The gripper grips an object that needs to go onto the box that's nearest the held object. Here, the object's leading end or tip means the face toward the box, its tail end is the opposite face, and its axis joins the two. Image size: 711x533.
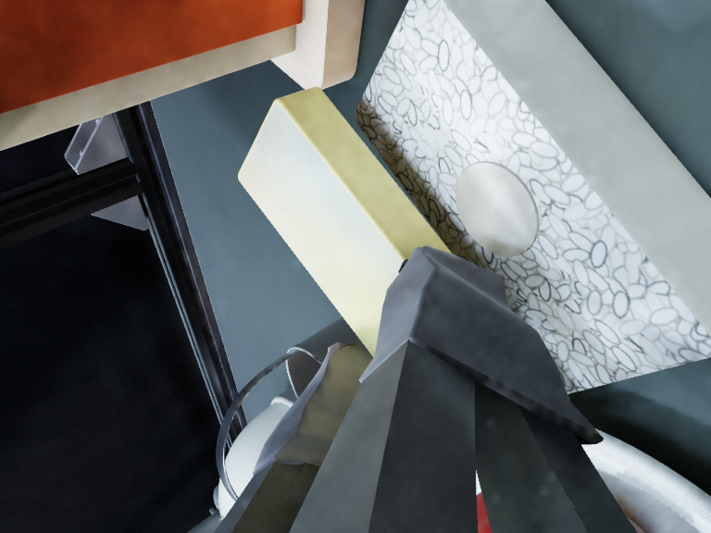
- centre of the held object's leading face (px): (406, 270)
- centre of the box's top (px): (492, 211)
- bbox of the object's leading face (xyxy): [273, 82, 578, 437]
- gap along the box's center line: 8.6 mm
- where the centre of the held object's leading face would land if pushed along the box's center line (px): (436, 252)
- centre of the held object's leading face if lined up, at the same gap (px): (459, 231)

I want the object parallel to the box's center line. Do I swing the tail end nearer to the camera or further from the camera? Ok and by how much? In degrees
further, 11.0°

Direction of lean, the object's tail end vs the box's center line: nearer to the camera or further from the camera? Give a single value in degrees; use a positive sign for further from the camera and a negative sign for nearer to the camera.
-11.0

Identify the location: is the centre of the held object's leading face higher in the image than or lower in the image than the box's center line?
lower

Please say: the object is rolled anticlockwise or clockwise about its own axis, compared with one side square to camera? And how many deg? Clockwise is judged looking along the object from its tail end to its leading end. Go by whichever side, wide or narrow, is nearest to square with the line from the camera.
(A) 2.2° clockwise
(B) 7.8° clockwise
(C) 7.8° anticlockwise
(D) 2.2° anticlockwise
D

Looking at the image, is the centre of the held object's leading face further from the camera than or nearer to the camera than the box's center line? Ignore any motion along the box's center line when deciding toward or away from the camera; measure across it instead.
further

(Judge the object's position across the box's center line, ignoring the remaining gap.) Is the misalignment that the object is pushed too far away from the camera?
Yes

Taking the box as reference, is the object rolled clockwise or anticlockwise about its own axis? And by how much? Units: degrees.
clockwise, 1.3°
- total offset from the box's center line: 20.7 mm
